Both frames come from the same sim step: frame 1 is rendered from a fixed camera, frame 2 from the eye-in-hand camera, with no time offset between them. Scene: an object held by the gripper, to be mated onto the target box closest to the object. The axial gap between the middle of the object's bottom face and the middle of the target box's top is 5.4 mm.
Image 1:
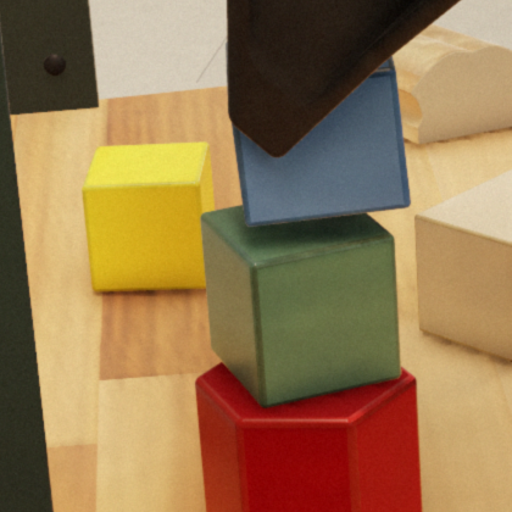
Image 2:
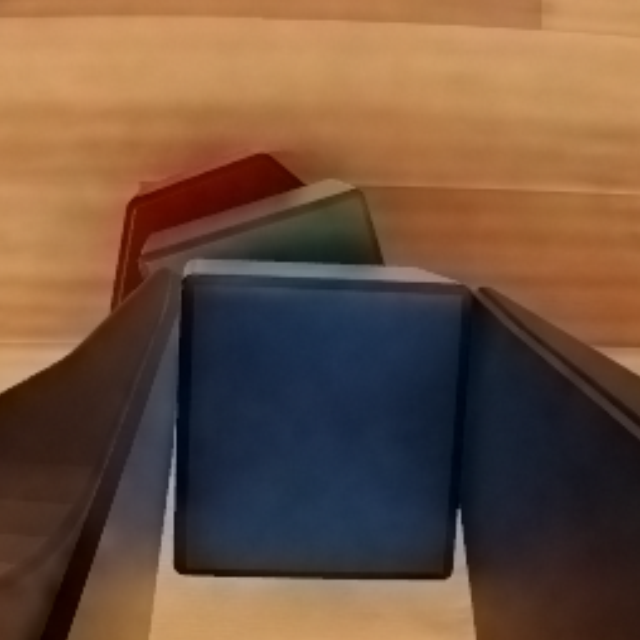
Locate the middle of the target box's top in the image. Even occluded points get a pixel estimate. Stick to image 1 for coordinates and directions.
(295, 222)
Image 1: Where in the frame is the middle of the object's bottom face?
(324, 190)
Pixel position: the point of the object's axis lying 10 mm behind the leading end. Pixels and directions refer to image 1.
(318, 141)
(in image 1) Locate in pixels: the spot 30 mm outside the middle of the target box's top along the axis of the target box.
(284, 73)
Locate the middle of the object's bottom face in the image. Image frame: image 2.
(300, 389)
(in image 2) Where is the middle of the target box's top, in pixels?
(283, 332)
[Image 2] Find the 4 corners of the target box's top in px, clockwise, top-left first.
(133, 256), (364, 185), (427, 405), (205, 474)
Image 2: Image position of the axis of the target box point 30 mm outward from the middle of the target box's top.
(304, 383)
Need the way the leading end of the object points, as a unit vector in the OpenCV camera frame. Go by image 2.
[-0.03, -0.15, 0.99]
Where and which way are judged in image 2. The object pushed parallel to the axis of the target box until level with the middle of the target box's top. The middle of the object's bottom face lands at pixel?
(296, 380)
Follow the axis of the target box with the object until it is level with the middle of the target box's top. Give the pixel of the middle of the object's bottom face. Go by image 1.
(326, 216)
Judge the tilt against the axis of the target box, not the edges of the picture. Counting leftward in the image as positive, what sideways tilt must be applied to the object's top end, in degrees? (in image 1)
-3°
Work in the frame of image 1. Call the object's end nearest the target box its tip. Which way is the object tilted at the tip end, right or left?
Right
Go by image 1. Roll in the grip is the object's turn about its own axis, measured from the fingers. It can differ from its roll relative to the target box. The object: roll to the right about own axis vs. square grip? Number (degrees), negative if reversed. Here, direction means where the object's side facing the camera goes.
1
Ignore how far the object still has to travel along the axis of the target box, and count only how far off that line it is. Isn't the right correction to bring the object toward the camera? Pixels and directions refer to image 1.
Yes
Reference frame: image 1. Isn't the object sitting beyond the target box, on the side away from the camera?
Yes
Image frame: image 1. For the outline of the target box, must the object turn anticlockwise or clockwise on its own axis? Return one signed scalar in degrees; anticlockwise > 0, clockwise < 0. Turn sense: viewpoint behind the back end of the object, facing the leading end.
19
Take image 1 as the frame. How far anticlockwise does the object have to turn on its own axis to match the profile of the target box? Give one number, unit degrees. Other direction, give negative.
19
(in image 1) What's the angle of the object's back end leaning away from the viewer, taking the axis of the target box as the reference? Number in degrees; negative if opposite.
0
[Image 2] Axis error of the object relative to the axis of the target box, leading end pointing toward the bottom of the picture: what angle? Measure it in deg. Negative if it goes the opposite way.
3
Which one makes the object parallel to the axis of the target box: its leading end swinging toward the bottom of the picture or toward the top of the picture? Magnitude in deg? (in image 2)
up, 3°
